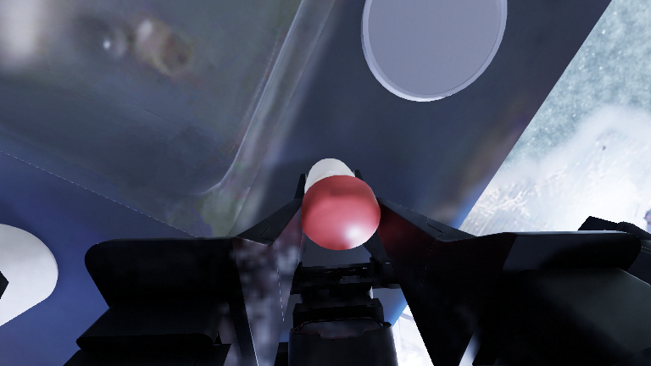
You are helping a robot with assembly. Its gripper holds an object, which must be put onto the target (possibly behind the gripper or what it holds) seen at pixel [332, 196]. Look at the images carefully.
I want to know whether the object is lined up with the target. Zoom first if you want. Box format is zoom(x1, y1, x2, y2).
zoom(300, 180, 420, 300)
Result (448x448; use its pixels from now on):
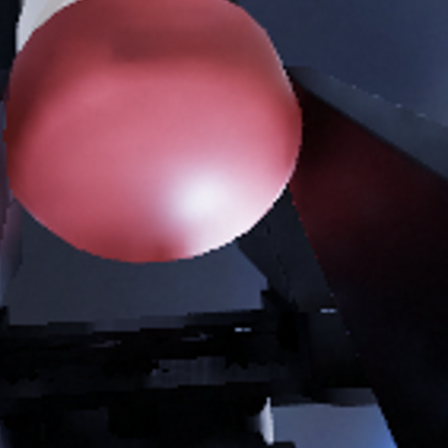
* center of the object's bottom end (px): [144, 98]
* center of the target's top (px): [123, 61]
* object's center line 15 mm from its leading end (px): [155, 170]
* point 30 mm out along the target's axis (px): [133, 119]
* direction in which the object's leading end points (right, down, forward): [-0.04, -0.55, 0.83]
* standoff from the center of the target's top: 16.8 mm
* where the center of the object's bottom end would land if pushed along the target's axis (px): [137, 69]
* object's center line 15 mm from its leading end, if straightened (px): [153, 134]
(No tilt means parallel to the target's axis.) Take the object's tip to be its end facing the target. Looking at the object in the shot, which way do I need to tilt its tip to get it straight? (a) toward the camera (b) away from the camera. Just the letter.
b
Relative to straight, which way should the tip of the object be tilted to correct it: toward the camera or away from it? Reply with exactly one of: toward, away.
away
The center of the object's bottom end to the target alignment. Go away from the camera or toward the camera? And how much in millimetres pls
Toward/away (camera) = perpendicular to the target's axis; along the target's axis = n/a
toward, 1.9 mm
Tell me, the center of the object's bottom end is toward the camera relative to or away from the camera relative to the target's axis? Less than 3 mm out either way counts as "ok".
ok
